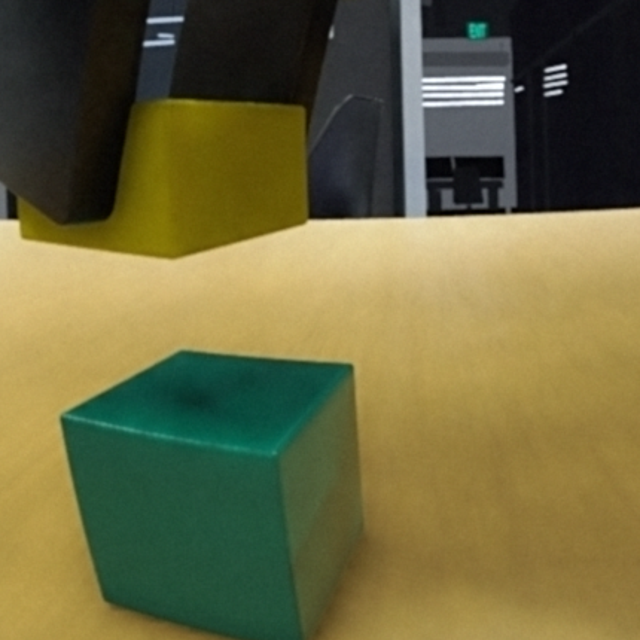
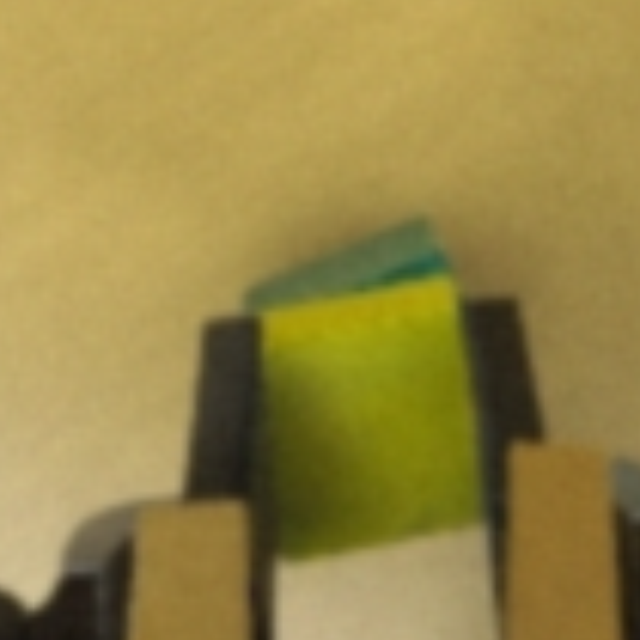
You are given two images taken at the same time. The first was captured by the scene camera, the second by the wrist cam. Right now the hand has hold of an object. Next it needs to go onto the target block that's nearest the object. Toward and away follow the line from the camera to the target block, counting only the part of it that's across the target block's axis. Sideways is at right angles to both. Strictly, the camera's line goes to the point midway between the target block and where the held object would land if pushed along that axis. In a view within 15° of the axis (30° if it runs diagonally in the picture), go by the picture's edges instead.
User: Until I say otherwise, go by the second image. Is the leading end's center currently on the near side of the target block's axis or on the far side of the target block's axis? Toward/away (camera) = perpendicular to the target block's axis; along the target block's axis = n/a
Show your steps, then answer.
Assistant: The second image: leading end at [367, 396], target block at [379, 387]
The first image: leading end at [164, 233], target block at [216, 389]
Let g be the gap along the axis, d the offset away from the second image's camera, and s the offset to the right in the second image
s ≈ -1.8 mm
In the second image it looks 0.8 mm out along the axis: 0.29 g + 0.96 d + 0.01 s = 0.8
In the first image it looks 18.8 mm out along the axis: 0.94 g - 0.23 d + 0.25 s = 18.8
Solving: g = 19.3 mm, d = -5.0 mm
So: near side
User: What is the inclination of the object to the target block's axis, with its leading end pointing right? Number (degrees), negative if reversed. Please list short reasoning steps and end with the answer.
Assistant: Leading end at [367, 396]
10 mm back along its center line: [368, 423]
If it were straight, that would be at [371, 421]
The difference has a component of 3.0 px left
At about 8.64 px/mm, that's 3.0 / 8.64 = 0.3 mm
Its back end leans asin(0.3 / 10) = 2° that way, so its leading end points right
So: 2
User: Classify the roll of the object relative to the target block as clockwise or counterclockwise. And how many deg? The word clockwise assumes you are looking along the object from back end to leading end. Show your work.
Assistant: Across its leading end, its midline runs from [264, 417] to [470, 375]
Matched to the target block, that would run from [270, 436] to [464, 356]
So it's rolled about 11° clockwise
So: 11° clockwise
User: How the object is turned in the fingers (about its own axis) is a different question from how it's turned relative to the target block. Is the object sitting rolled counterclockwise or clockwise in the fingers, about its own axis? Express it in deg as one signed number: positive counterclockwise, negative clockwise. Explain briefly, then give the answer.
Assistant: Across its leading end, its midline runs from [264, 417] to [470, 375]
Square in the fingers, that would run from [262, 407] to [472, 386]
So it's rolled about 6° counterclockwise
So: 6
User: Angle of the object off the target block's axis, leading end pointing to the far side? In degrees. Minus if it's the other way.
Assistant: -1
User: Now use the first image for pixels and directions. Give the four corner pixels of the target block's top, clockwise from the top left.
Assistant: [54, 413], [180, 347], [356, 361], [277, 454]
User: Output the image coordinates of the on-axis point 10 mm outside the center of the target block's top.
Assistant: [209, 311]
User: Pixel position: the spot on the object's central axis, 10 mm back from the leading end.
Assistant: [160, 150]
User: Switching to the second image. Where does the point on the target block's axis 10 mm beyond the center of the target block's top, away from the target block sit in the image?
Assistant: [384, 410]
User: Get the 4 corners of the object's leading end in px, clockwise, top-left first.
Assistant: [240, 316], [449, 272], [491, 475], [287, 517]
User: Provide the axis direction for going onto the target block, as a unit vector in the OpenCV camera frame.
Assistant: [-0.04, -0.13, 0.99]
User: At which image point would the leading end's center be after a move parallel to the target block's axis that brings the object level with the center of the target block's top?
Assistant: [360, 354]
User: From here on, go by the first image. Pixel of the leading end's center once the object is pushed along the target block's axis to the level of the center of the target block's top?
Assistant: [178, 386]
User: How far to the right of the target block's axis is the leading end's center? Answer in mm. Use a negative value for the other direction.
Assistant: -4.8
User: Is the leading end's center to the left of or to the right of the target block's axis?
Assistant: left
